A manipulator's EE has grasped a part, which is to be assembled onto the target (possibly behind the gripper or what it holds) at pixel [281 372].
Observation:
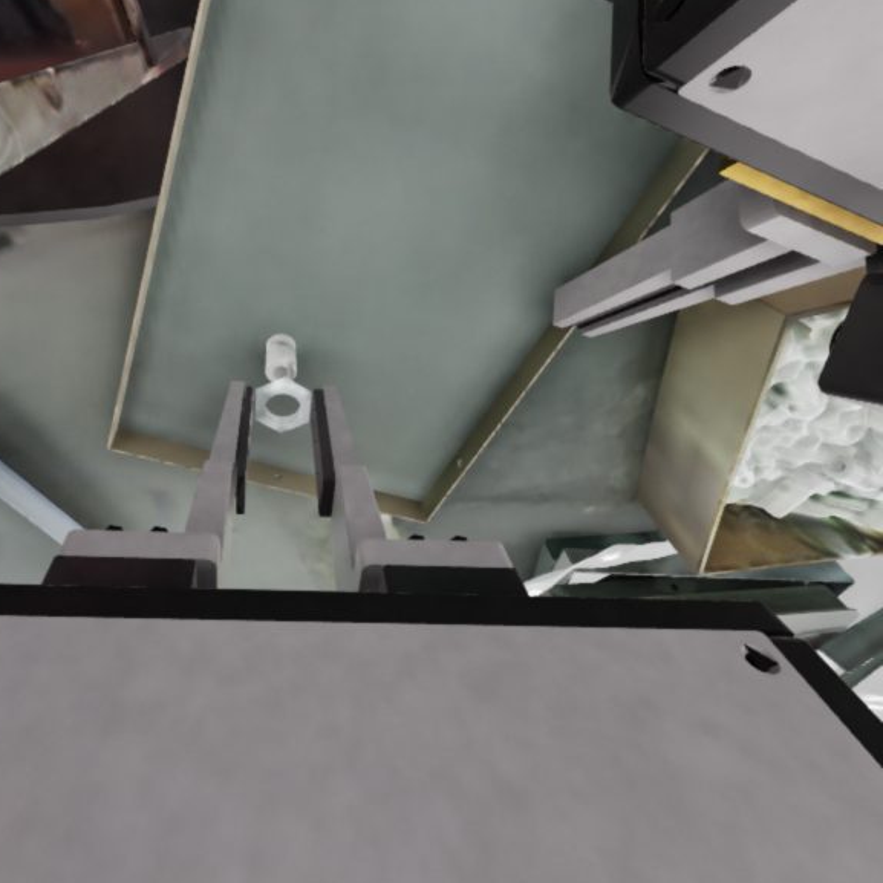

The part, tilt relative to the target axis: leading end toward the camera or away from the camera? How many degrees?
2.9° away
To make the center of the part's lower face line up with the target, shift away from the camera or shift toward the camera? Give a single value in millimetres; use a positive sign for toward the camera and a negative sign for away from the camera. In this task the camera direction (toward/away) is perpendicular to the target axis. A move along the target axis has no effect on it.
-2.8
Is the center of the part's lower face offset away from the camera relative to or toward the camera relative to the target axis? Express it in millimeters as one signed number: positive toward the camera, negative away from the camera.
+2.8
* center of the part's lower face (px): (282, 402)
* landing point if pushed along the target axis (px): (282, 366)
